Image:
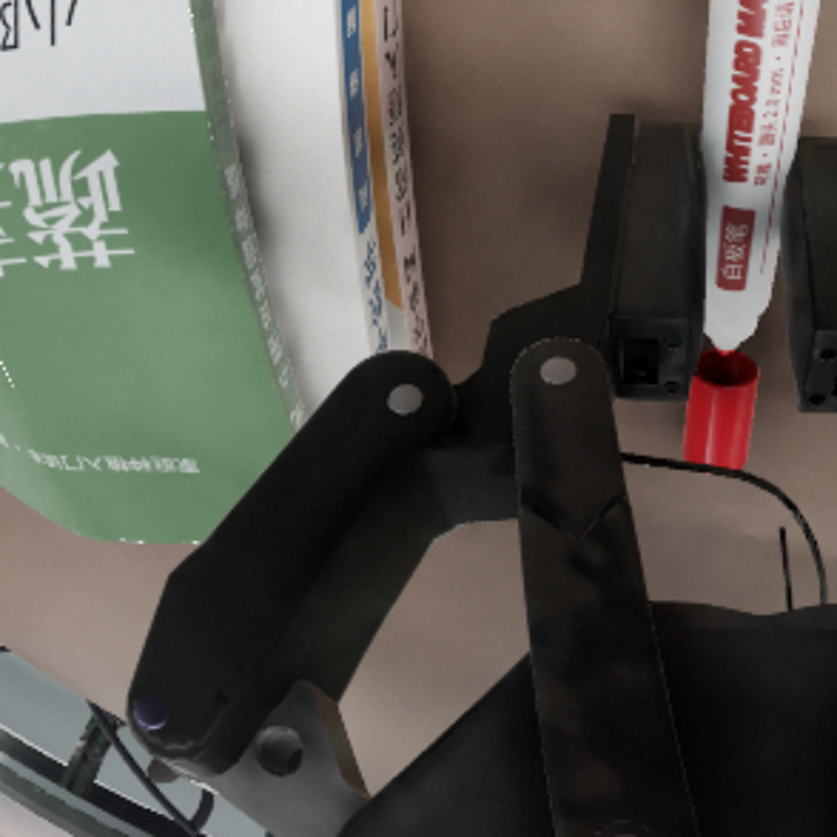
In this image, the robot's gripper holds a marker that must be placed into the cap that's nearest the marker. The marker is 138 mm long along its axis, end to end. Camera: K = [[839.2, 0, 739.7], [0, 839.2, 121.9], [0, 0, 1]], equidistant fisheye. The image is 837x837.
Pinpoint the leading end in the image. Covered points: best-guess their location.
(724, 352)
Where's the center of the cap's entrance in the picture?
(724, 368)
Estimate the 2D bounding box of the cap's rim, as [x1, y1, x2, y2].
[695, 351, 753, 385]
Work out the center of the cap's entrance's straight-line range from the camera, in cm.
20.3 cm
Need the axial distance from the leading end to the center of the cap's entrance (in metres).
0.005 m
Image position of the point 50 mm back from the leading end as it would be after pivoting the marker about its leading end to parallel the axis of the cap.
(745, 158)
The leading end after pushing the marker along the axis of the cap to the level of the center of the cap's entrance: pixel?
(722, 369)
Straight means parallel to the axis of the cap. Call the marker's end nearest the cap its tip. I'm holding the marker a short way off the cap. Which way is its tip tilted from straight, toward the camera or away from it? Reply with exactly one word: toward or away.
away
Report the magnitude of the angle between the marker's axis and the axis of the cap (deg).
21°
